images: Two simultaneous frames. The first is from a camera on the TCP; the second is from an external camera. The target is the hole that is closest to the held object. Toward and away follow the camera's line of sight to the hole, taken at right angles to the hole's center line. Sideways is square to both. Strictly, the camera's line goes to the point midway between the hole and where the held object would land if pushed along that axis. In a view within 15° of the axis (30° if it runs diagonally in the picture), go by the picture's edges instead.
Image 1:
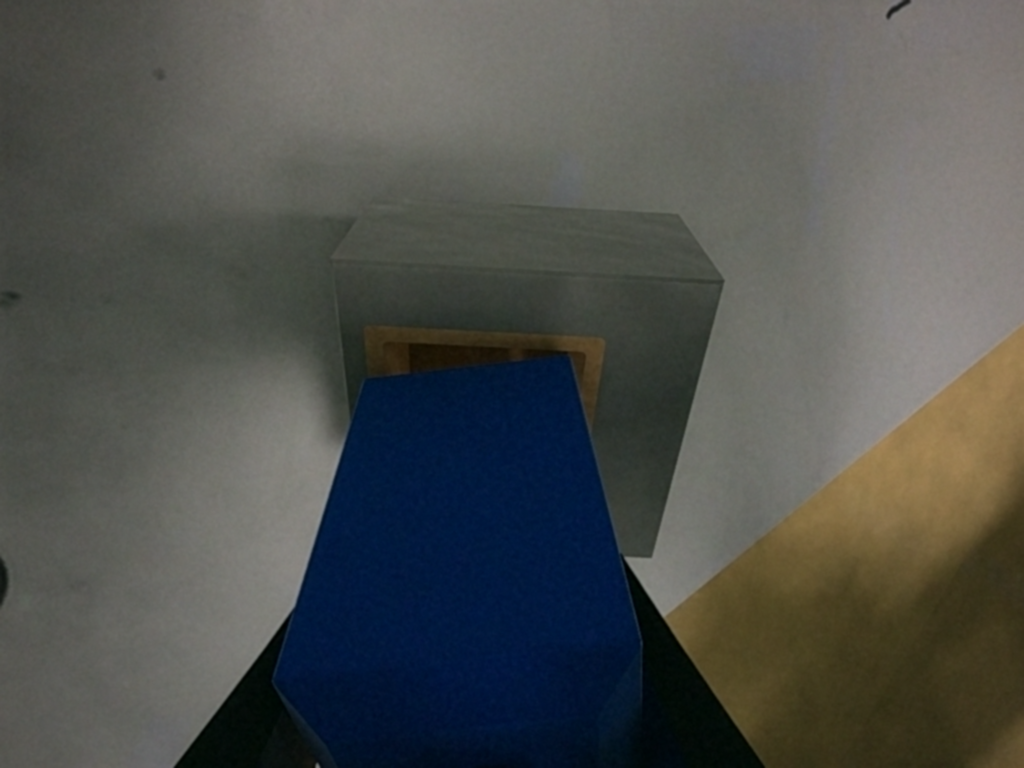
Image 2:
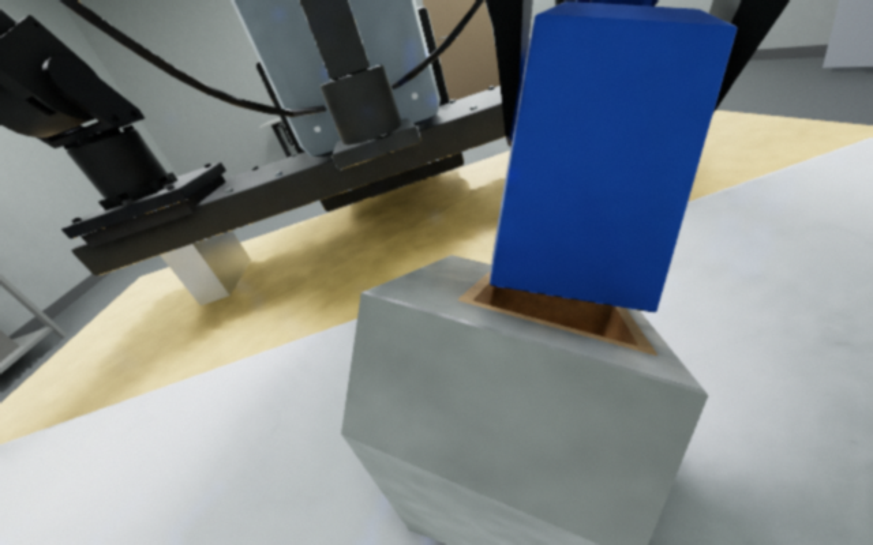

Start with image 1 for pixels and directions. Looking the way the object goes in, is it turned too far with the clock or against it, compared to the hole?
Against it
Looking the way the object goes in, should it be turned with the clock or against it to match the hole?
With it
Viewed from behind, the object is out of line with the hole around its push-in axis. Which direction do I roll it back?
Clockwise
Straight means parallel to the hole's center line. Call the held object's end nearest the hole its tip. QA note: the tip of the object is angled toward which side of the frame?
Left
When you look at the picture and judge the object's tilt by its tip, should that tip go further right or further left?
The tip should go further right.
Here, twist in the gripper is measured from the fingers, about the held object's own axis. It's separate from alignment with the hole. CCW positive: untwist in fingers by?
-9°
